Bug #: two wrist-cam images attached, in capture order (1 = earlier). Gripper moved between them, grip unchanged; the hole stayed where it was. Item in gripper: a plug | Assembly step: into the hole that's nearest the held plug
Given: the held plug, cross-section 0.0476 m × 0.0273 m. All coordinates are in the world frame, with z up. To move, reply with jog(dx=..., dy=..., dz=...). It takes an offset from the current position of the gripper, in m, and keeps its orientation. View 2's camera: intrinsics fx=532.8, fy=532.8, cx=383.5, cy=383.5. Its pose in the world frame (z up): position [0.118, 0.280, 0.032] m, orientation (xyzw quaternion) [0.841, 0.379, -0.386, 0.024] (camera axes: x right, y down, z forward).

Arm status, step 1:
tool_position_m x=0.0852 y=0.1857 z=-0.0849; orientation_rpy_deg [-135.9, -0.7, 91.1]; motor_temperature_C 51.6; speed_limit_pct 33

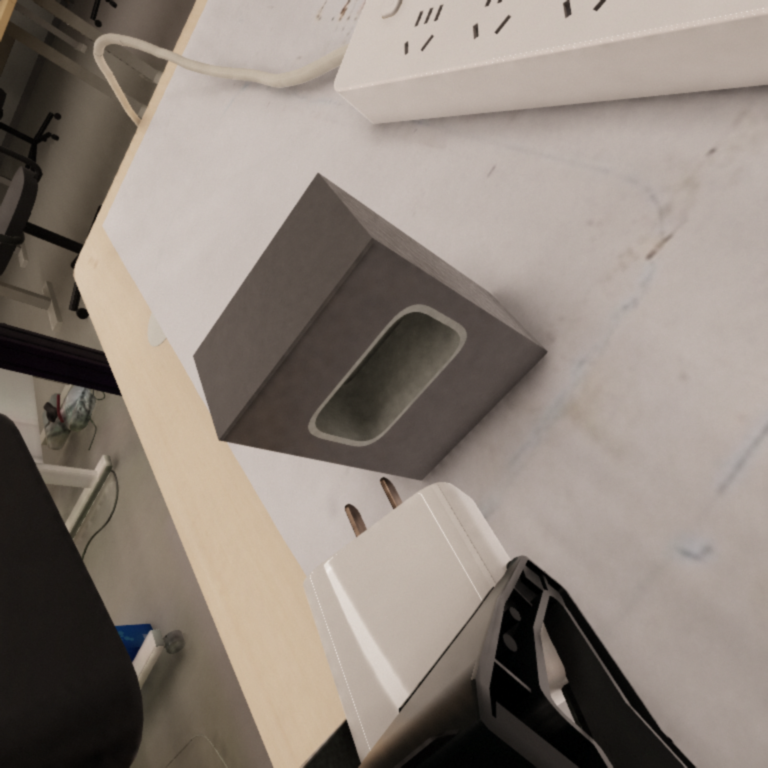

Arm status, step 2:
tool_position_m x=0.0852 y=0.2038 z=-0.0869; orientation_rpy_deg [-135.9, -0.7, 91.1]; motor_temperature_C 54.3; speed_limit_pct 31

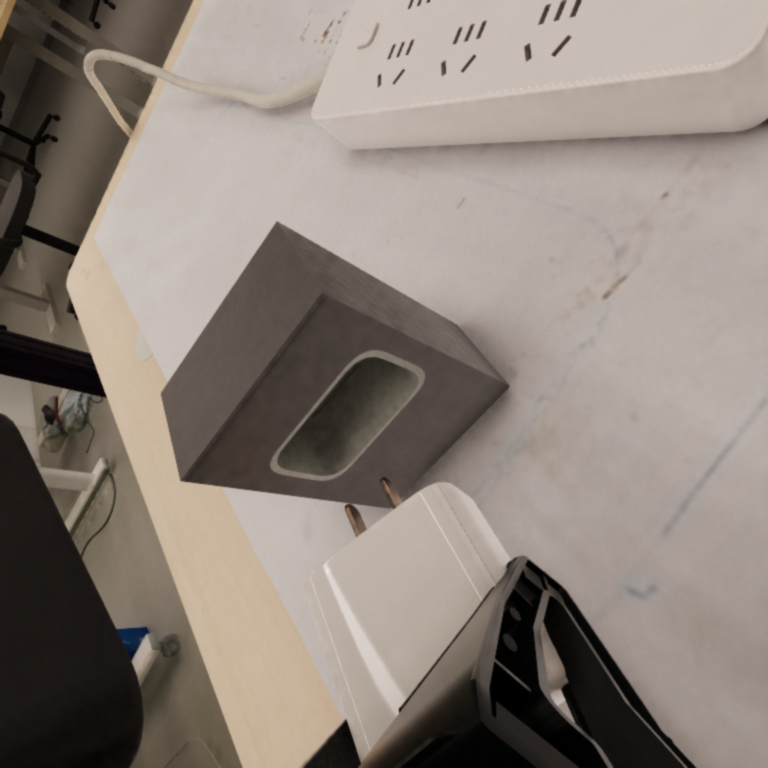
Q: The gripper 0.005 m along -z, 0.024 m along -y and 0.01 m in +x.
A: jog(dx=0.0100, dy=-0.0240, dz=-0.0050)
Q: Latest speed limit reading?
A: 31%
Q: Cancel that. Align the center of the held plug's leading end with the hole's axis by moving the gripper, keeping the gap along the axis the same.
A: jog(dx=0.0000, dy=0.0040, dz=-0.0027)
